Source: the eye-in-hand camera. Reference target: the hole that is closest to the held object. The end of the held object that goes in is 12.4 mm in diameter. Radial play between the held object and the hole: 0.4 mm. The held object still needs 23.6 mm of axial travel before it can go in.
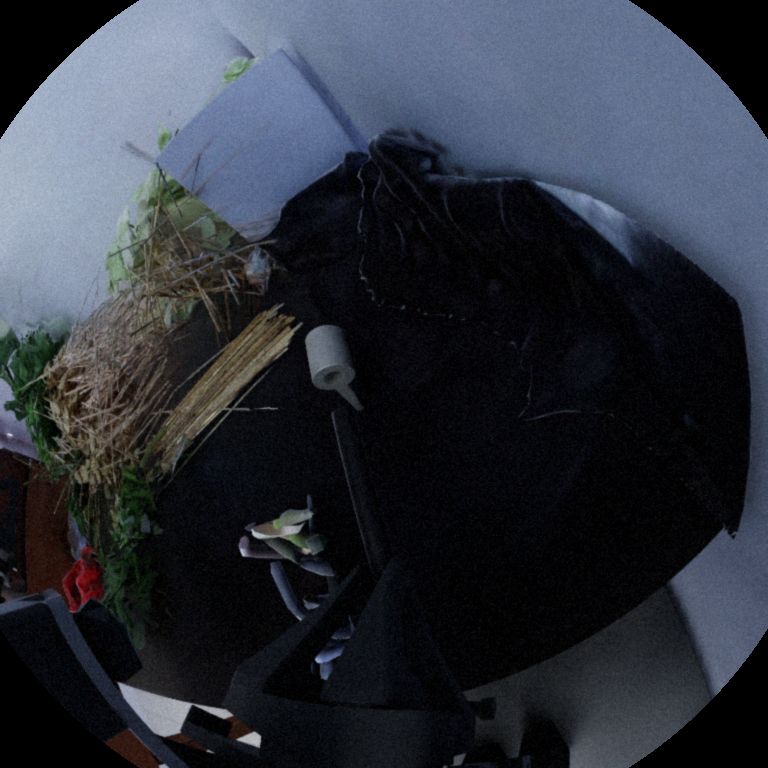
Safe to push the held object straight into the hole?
Not yet. Move the held object 2.0 mm to the far side. Then push it straight in.

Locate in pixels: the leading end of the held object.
[342, 411]

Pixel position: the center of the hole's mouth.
[334, 377]

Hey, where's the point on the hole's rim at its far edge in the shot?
[335, 383]

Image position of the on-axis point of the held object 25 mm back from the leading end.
[353, 454]

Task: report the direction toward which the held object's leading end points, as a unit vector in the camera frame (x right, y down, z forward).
[-0.27, -0.82, 0.50]

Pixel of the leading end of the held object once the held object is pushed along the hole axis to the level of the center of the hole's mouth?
[334, 375]

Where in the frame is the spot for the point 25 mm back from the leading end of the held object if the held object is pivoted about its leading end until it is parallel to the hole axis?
[353, 454]
